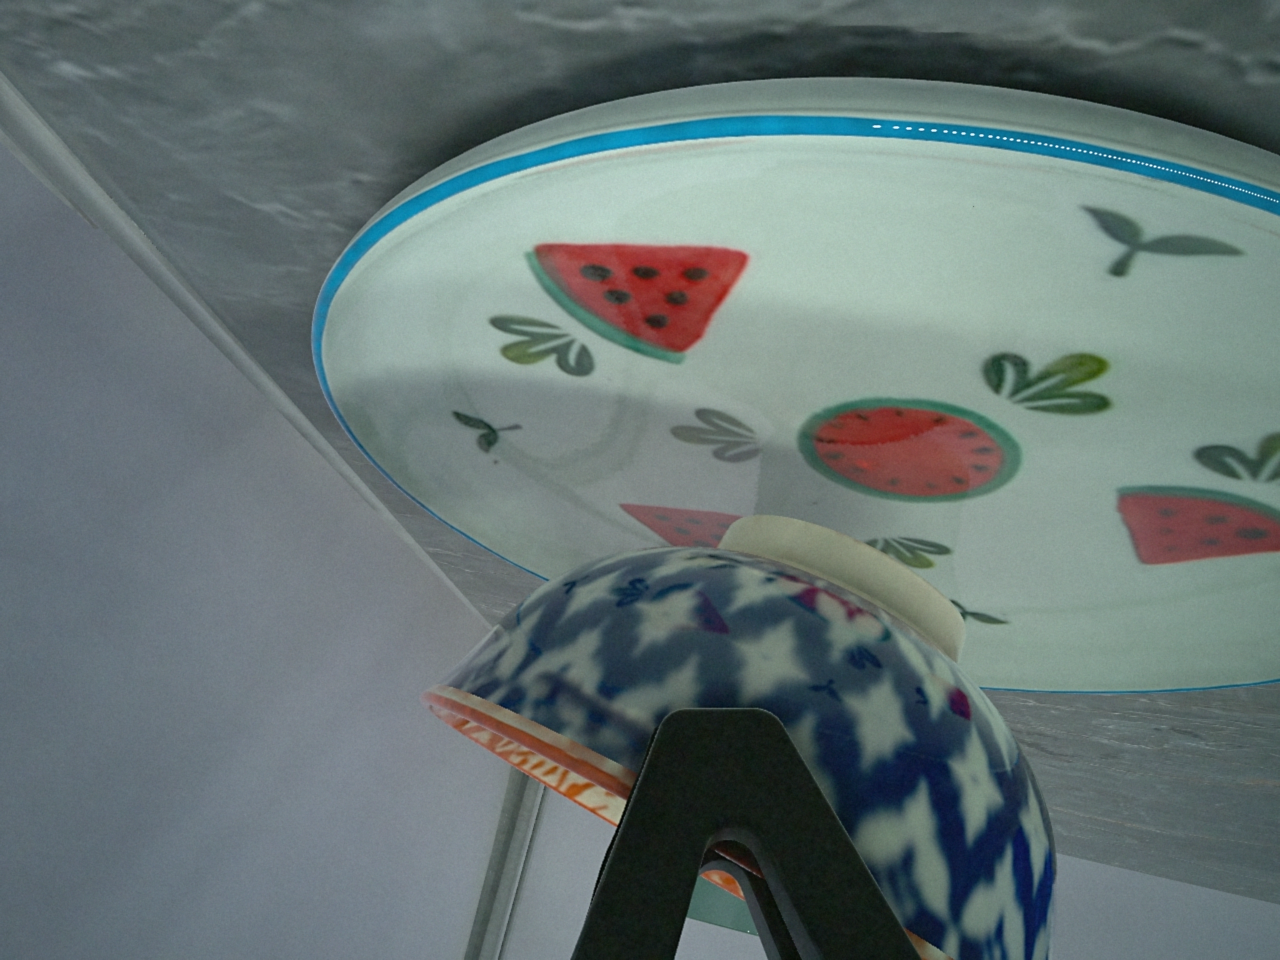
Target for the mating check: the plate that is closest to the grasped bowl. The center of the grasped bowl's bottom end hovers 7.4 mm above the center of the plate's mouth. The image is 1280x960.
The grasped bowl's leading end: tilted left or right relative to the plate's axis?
Right
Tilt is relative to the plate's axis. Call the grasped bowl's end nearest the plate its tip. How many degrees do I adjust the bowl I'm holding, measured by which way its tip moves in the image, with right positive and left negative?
-15°
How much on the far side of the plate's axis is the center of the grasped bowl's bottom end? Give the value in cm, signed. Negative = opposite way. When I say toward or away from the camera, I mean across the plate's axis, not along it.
0.87
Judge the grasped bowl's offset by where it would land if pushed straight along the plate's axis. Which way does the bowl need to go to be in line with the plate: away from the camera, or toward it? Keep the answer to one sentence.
It needs to go toward the camera.
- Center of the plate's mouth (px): (853, 529)
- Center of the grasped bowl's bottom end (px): (843, 581)
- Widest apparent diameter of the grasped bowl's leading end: 260 px
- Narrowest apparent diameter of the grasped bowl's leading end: 87 px
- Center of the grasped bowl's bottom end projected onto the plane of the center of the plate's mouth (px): (849, 546)
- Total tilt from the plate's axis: 15°
